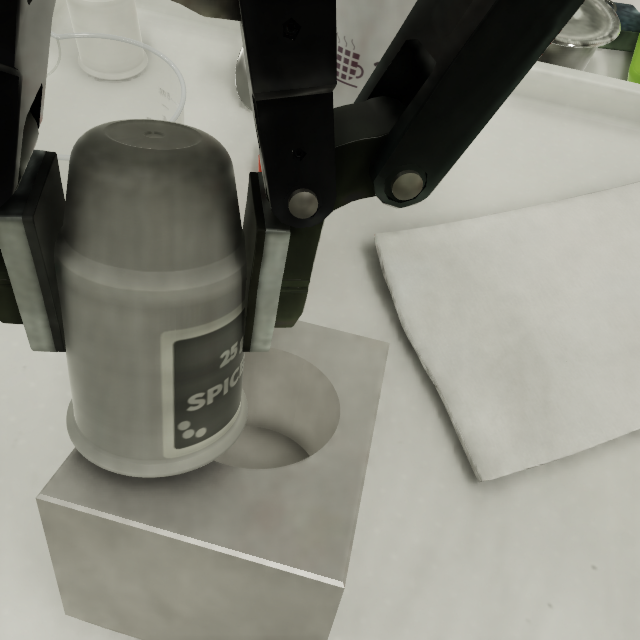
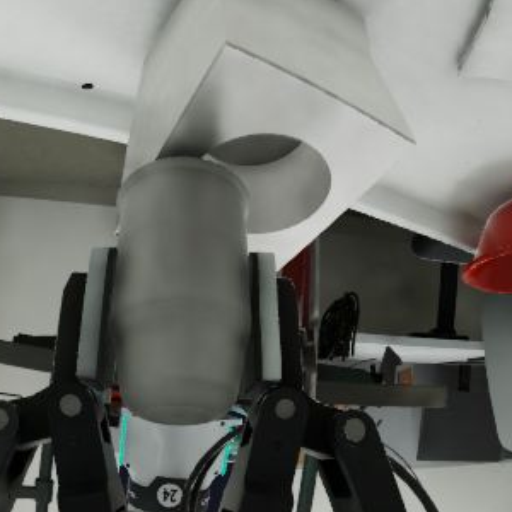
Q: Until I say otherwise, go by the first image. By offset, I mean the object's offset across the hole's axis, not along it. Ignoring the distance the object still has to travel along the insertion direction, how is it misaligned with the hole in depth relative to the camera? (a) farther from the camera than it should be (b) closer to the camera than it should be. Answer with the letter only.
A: b
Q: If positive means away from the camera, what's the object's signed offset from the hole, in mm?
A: -7.7 mm
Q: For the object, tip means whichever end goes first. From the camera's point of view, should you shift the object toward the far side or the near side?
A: The far side
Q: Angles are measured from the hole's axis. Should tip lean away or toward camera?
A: away
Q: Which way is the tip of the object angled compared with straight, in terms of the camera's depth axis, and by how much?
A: Toward the camera, 2°
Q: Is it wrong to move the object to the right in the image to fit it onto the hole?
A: No
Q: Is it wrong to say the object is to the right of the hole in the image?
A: Yes
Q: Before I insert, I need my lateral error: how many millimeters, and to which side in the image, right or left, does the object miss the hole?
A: 25.2 mm, left
